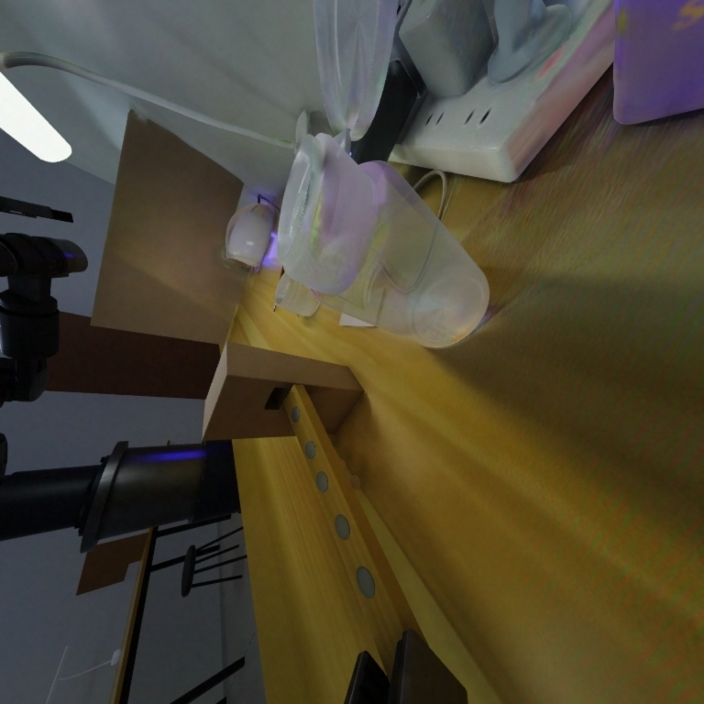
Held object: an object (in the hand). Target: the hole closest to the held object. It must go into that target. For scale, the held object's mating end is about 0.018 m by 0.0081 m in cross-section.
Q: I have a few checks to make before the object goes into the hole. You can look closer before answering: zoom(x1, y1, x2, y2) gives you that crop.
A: zoom(220, 340, 370, 490)
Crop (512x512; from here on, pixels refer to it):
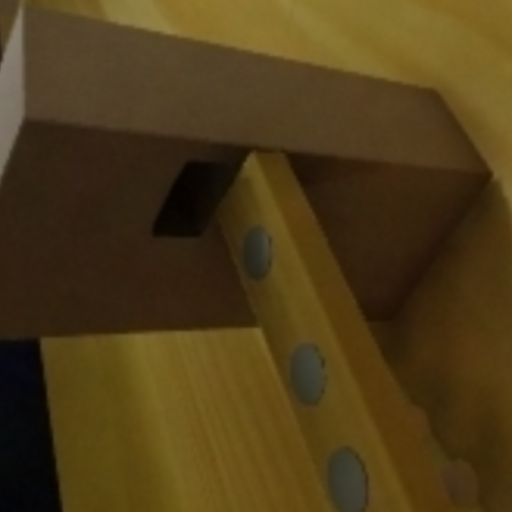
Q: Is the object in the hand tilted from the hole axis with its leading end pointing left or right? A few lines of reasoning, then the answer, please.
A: Leading end at [249, 180]
50 mm back along its center line: [347, 412]
If it were straight, that would be at [322, 406]
The difference has a component of 24.6 px right
At about 6.59 px/mm, that's 24.6 / 6.59 = 3.7 mm
Its back end leans asin(3.7 / 50) = 4° that way, so its leading end points left
Final answer: left
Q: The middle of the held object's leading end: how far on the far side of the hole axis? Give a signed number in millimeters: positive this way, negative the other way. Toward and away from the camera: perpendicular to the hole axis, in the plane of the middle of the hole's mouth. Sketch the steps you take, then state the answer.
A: Leading end at [249, 180], hole at [193, 200]
Gap along the axis ≈ 3.0 mm
Pushed straight in, it lands at [245, 170]
Its miss has a component of 12.2 px to the near side
Scale that way ≈ 3.33 px/mm
Offset = 12.2 / 3.33 = 3.7 mm
Final answer: -3.7
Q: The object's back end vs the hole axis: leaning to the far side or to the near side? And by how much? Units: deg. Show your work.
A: If it were straight, the object would be seen about 47° from end-on
It's seen about 55° from end-on
Its back end leans 55 - 47 = 8° to the far side, so its leading end points to the near side
Final answer: far side, 8°
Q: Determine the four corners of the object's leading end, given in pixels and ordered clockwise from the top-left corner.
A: [251, 149], [285, 150], [247, 209], [213, 210]
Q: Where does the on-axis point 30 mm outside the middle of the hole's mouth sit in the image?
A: [223, 323]
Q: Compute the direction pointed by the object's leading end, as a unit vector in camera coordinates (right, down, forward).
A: [-0.49, -0.64, 0.59]
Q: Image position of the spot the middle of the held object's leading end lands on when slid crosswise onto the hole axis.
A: [195, 211]
